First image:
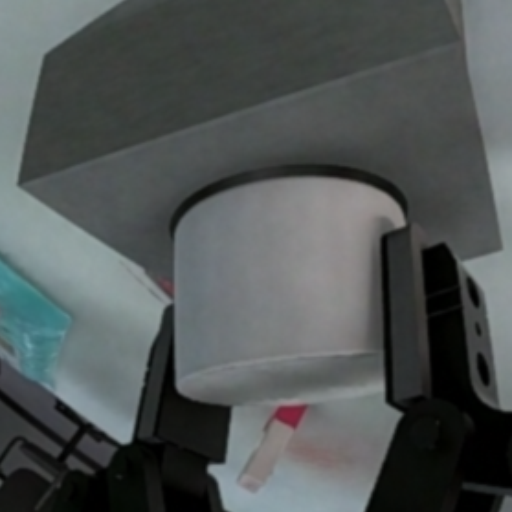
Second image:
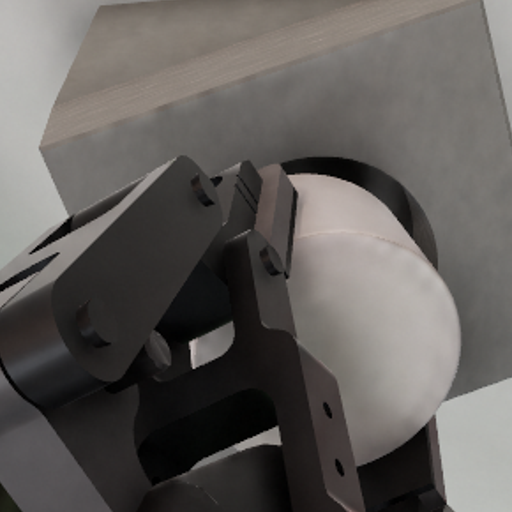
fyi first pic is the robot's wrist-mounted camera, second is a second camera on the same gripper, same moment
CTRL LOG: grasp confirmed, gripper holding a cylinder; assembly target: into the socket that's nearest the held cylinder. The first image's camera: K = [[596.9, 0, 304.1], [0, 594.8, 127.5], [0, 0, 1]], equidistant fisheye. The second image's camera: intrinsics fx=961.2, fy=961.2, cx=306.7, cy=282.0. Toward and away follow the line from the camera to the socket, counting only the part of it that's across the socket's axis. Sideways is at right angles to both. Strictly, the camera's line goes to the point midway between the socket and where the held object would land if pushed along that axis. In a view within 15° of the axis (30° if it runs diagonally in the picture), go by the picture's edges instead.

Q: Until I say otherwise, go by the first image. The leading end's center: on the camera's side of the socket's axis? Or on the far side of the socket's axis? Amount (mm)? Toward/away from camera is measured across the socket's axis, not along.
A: camera's side, 4.8 mm

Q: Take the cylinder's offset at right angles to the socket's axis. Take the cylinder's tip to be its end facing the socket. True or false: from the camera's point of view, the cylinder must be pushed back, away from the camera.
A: True

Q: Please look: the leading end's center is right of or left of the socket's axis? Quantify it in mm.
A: left, 0.1 mm

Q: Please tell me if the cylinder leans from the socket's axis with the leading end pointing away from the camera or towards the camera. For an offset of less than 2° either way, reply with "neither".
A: neither

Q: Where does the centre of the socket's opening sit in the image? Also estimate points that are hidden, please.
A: (289, 229)

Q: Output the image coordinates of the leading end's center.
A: (289, 232)

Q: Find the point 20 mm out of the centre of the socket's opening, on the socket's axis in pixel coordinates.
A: (298, 305)

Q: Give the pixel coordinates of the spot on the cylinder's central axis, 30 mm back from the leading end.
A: (301, 355)

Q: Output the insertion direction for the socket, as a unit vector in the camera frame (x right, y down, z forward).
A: [-0.11, -0.80, 0.59]

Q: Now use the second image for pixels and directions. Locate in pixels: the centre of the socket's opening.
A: (316, 277)

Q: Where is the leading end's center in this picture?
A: (299, 284)

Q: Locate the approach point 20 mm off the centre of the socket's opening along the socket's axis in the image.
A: (332, 313)

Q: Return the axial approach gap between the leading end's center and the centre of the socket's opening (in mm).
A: 3.3 mm

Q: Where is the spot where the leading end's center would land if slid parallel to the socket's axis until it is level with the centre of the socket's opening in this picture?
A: (296, 278)

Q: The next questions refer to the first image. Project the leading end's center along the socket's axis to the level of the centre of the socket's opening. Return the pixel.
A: (288, 220)

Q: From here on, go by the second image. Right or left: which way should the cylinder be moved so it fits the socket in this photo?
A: right
